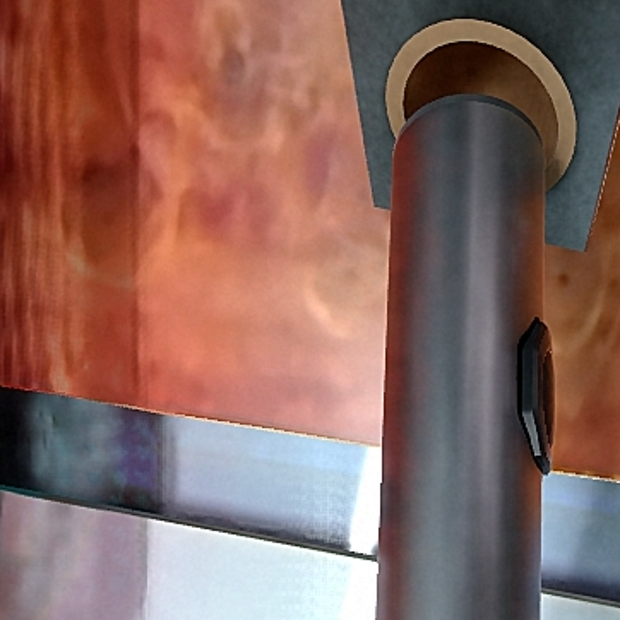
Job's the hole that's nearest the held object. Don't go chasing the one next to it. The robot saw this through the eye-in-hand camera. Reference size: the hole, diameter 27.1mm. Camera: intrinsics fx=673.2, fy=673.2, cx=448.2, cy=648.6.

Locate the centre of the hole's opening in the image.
(479, 126)

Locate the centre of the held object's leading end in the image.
(468, 162)

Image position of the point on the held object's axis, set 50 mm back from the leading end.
(461, 445)

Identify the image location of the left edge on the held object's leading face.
(393, 147)

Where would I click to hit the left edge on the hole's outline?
(403, 92)

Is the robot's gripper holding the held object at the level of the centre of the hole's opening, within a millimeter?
No

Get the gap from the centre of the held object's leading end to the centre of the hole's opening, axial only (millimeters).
7.1 mm

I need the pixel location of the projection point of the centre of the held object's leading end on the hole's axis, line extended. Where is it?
(469, 161)

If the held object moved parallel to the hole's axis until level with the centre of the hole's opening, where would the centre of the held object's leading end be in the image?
(479, 127)

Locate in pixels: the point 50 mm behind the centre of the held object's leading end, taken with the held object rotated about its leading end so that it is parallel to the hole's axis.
(390, 429)

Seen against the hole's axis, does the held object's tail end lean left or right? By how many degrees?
Right, 13°

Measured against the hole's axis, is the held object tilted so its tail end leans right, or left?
Right
